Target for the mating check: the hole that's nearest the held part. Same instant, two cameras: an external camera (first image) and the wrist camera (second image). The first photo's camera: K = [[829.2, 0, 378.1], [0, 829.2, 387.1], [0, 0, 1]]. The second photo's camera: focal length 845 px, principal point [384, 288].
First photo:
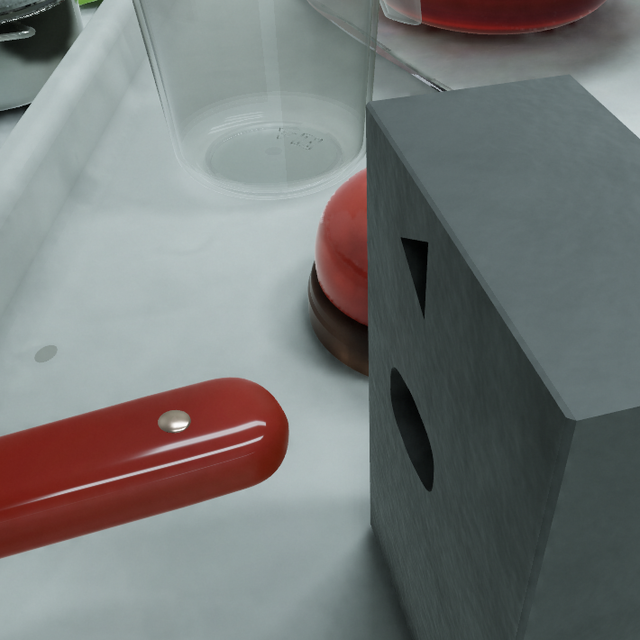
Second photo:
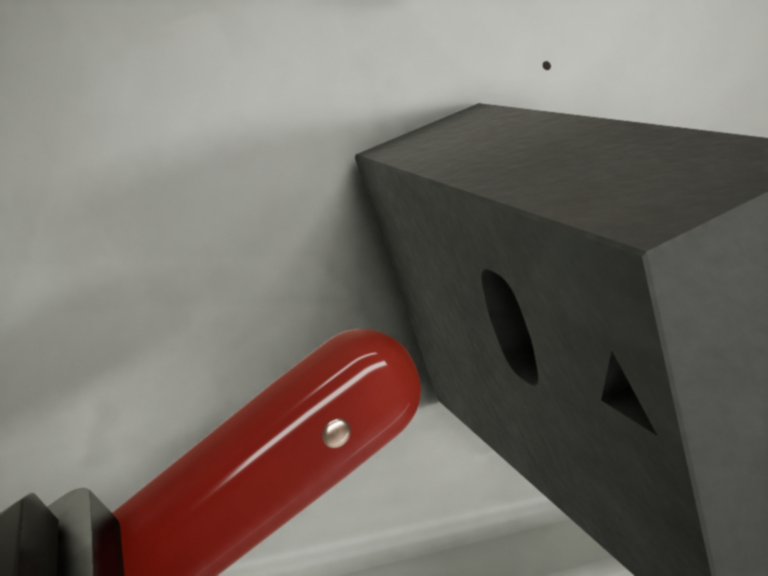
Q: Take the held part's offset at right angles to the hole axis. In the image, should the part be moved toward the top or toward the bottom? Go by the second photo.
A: Bottom
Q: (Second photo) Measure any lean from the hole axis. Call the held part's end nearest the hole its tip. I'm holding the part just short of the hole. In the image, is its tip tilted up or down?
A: Up
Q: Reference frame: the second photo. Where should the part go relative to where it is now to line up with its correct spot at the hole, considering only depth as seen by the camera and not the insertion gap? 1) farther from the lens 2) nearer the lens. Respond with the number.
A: 1
